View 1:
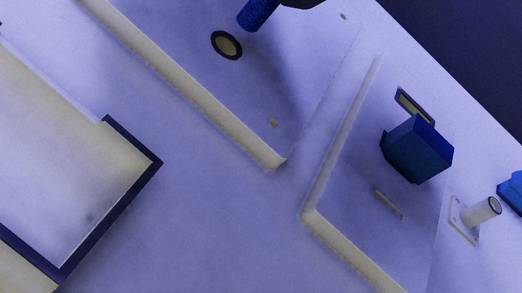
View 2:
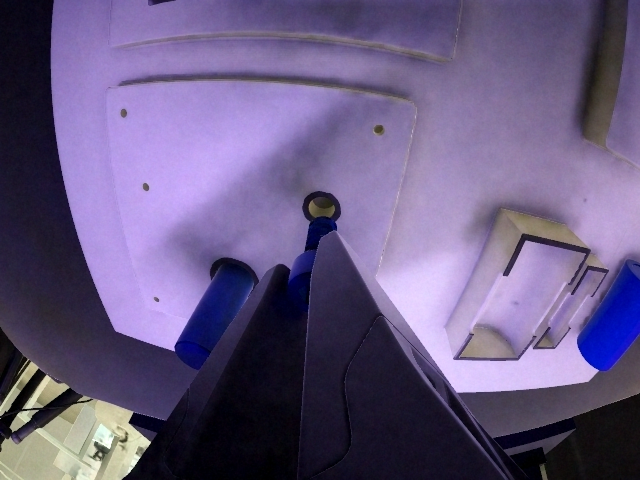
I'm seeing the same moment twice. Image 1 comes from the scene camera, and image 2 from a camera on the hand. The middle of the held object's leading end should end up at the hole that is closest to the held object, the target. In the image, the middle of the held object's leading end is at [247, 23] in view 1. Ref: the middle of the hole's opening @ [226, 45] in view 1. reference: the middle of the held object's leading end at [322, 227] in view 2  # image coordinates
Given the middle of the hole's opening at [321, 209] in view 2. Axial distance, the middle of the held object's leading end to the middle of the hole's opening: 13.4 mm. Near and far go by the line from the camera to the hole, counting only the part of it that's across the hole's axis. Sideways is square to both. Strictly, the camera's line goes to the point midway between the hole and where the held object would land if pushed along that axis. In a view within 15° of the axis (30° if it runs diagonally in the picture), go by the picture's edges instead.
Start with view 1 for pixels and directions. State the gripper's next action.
Tilt the held object's tail end 2° away from the viewer, pivoting on its leading end. Shift the held object 1.6 mm away from the viewer. Then push it straight in.
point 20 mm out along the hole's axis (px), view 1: [259, 6]
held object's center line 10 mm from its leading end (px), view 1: [263, 2]
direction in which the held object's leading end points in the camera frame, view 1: [-0.54, 0.48, 0.70]
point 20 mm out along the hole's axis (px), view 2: [314, 239]
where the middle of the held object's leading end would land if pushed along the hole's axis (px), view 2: [326, 208]
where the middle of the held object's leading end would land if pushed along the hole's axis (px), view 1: [225, 48]
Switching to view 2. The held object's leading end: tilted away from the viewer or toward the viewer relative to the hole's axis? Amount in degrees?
toward, 1°
